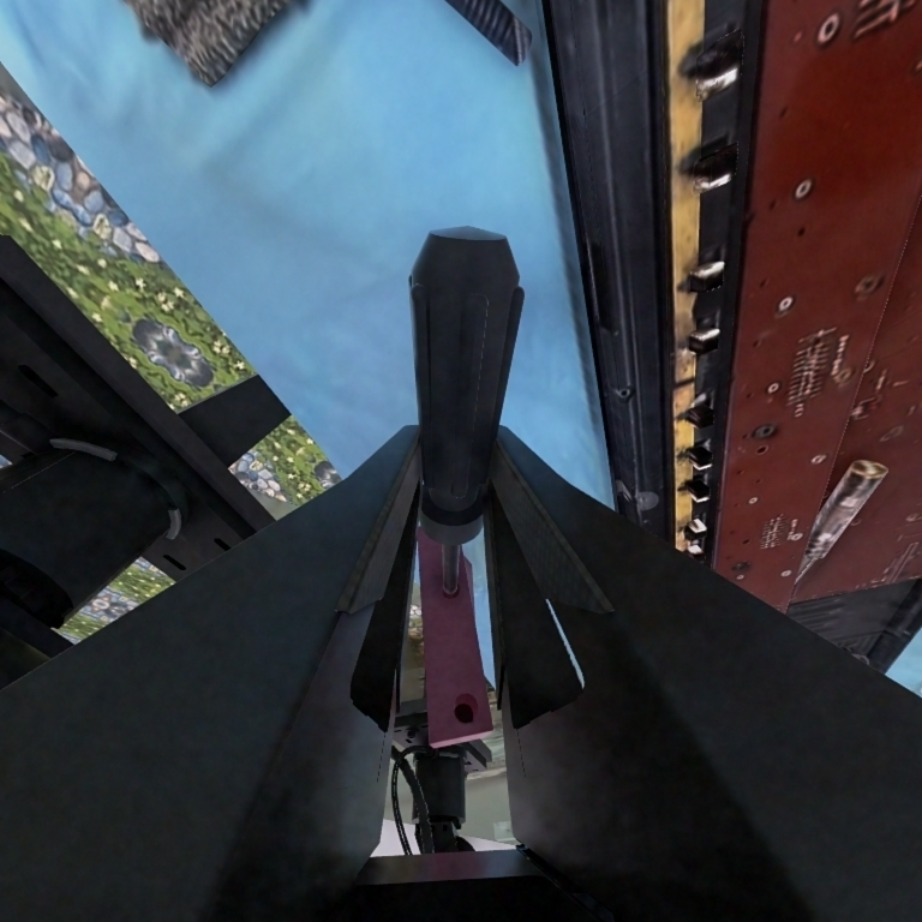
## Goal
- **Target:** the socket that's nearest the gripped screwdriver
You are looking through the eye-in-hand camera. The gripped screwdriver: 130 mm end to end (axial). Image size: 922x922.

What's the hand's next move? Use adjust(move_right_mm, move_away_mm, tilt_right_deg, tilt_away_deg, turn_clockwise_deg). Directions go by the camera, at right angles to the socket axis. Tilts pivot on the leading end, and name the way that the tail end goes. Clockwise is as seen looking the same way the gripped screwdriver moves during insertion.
adjust(0.2, 0.4, -1, -2, 0)
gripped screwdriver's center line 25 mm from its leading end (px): [451, 561]
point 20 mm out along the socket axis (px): [450, 569]
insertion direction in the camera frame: [-0.03, 0.71, 0.71]
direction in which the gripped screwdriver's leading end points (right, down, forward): [-0.05, 0.72, 0.69]
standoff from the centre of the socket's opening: 2.1 mm
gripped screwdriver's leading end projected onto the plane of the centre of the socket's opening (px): [450, 590]
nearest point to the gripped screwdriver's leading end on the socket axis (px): [450, 587]
